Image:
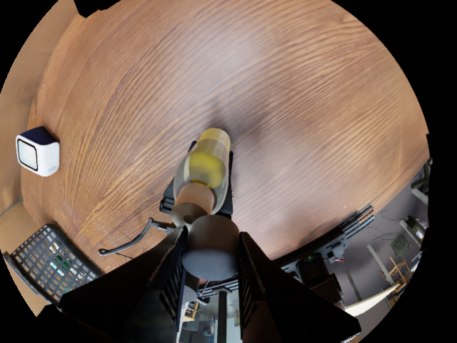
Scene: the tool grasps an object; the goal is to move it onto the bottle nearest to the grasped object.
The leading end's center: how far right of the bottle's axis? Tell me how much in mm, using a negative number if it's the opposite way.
17.8
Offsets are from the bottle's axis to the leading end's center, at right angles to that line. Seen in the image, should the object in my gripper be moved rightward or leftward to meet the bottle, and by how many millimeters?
Leftward, 17.8 mm
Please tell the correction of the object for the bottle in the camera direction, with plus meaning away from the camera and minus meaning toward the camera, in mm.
-3.9 mm
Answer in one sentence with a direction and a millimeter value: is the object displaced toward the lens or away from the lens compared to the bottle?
It is displaced 3.9 mm away from the lens.
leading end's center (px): [214, 234]
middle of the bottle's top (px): [189, 219]
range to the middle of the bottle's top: 10.9 cm
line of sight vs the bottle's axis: 43 degrees
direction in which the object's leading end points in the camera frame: [0.01, -0.35, 0.94]
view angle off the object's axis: 42 degrees
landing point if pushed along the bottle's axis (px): [215, 229]
